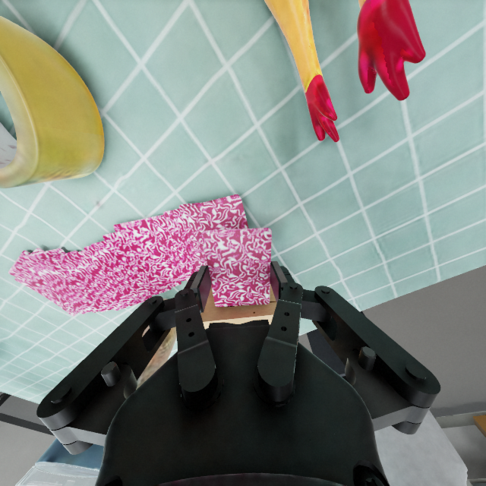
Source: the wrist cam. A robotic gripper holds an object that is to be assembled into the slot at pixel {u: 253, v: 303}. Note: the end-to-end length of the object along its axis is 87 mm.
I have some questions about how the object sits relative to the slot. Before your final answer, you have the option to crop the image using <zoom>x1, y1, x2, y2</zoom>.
<zoom>170, 190, 310, 330</zoom>
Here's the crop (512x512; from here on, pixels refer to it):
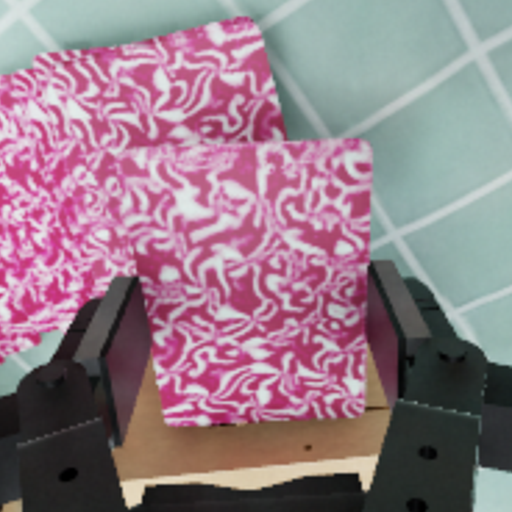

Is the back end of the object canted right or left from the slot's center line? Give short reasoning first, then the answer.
Leading end at (265, 421)
50 mm back along its center line: (253, 279)
If it were straight, that would be at (238, 282)
The difference has a component of 14.5 px right
At about 4.08 px/mm, that's 14.5 / 4.08 = 3.6 mm
Its back end leans asin(3.6 / 50) = 4° that way, so its leading end points left
So: Right

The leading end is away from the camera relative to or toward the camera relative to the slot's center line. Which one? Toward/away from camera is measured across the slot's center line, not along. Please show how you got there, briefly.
Leading end at (265, 421), slot at (304, 413)
Gap along the axis ≈ 3.0 mm
Pushed straight in, it lands at (266, 428)
Its miss has a component of 8.0 px toward the camera
Scale that way ≈ 2.8 px/mm
Offset = 8.0 / 2.8 = 2.9 mm
So: Toward

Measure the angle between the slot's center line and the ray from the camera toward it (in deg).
41°

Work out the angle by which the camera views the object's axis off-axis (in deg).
41°
